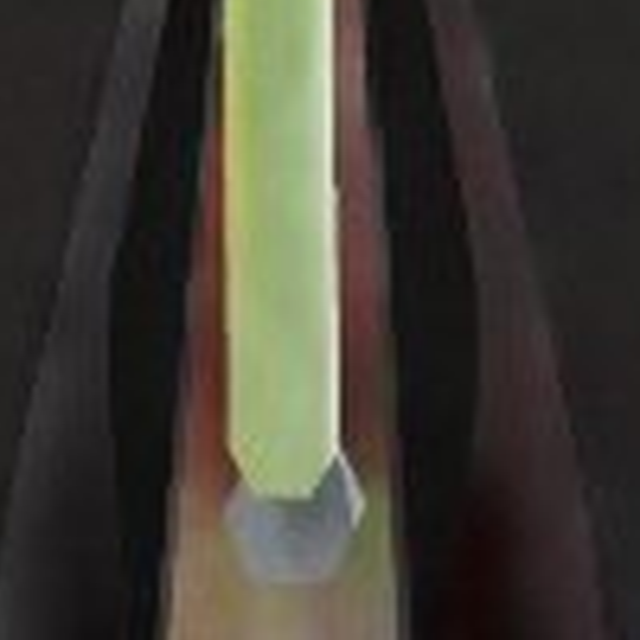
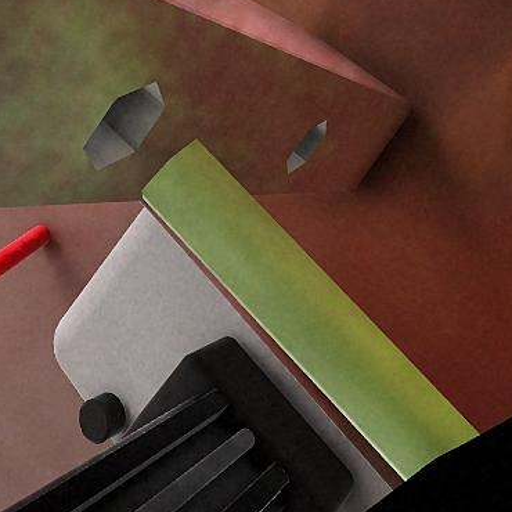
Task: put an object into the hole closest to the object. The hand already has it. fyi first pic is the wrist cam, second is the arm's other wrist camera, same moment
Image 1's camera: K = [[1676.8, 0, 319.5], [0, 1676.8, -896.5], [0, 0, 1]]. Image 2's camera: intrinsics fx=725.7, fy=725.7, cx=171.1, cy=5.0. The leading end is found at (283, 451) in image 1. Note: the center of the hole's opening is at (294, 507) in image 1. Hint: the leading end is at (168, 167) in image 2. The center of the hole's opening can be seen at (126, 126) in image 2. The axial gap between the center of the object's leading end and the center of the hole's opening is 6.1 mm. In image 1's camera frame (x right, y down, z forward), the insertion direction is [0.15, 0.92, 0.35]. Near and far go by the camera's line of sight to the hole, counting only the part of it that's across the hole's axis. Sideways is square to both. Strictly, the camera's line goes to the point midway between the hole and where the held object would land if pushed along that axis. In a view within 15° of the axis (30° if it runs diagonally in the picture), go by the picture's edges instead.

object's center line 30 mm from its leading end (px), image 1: (289, 82)
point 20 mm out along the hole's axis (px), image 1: (249, 327)
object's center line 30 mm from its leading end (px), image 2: (413, 439)
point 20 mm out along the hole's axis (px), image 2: (279, 271)
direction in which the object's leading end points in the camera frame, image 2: [-0.67, -0.68, 0.29]
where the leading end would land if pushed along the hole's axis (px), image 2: (126, 128)
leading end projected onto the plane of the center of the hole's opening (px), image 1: (296, 504)

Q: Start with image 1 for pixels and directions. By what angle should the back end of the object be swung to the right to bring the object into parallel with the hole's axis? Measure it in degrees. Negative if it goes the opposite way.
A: -13

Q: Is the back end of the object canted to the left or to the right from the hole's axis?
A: right

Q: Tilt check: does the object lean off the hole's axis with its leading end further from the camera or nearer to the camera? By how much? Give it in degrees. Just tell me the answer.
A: nearer, 9°
